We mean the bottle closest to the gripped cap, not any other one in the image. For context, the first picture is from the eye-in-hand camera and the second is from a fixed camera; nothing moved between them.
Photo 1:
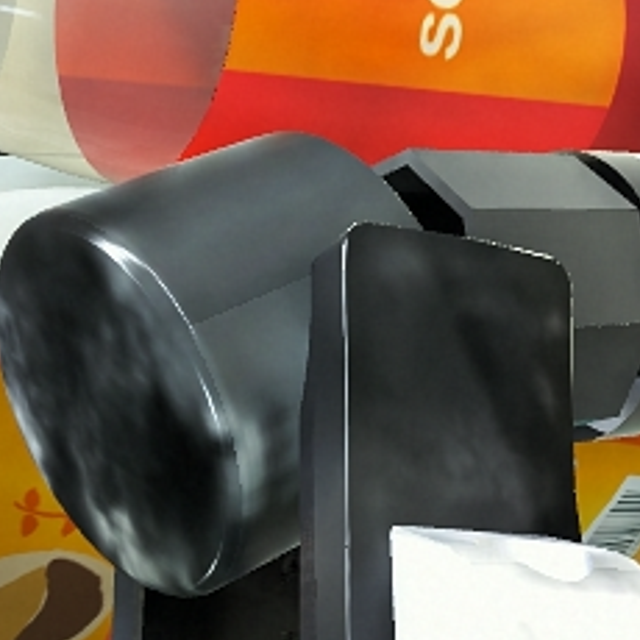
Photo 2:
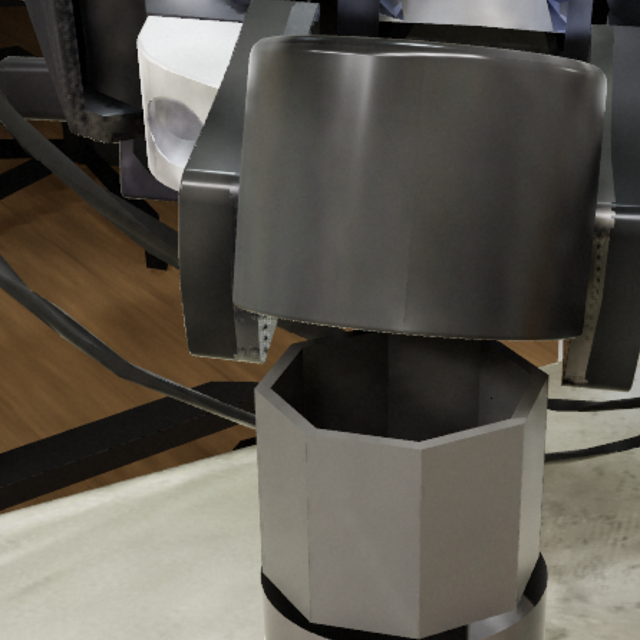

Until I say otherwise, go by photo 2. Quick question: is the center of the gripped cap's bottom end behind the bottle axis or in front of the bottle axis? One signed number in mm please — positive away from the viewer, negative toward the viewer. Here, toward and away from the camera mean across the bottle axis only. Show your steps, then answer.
Photo 2: leading end at (406, 320), bottle at (402, 381)
Photo 1: leading end at (335, 306), bottle at (394, 301)
Let g be the gap along the axis, d the offset away from photo 2's camera, and s the offset to the right in photo 2
s ≈ 0.4 mm
In photo 2 it looks 5.8 mm out along the axis: 0.91 g + 0.43 d = 5.8
In photo 1 it looks 0.2 mm across the axis (down is positive): 0.9 d + 0.44 s = 0.2
Solving: g = 6.4 mm, d = 0.0 mm
Answer: 0.0

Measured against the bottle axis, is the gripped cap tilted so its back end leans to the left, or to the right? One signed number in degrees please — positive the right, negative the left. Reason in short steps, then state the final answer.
Leading end at (406, 320)
20 mm back along its center line: (426, 102)
If it were straight, that would be at (408, 111)
The difference has a component of 18.7 px to the right
At about 11.03 px/mm, that's 18.7 / 11.03 = 1.7 mm
Its back end leans asin(1.7 / 20) = 5° that way, so its leading end points to the left
Answer: 5

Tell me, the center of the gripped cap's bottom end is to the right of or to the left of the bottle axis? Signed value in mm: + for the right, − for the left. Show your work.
Leading end at (406, 320), bottle at (402, 381)
Gap along the axis ≈ 6.4 mm
Pushed straight on, it lands at (406, 381)
Its miss has a component of 4.0 px to the right
Scale that way ≈ 10.31 px/mm
Offset = 4.0 / 10.31 = 0.4 mm
Answer: 0.4

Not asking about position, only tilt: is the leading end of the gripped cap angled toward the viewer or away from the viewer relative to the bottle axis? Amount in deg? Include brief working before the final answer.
If it were straight, the gripped cap would be seen about 67° from end-on
It's seen about 85° from end-on
Its back end leans 85 - 67 = 18° away from the viewer, so its leading end points toward the viewer
Answer: toward, 18°
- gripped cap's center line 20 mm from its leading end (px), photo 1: (147, 392)
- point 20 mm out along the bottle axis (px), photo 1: (200, 309)
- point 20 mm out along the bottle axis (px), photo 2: (403, 181)
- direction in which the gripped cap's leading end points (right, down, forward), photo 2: [-0.09, 0.97, 0.24]
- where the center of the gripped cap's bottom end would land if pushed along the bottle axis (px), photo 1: (392, 303)

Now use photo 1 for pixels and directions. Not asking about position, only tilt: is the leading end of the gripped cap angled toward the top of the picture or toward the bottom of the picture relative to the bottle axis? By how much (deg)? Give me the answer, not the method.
up, 18°

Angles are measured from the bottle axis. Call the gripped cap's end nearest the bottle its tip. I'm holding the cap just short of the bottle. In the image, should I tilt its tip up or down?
Down
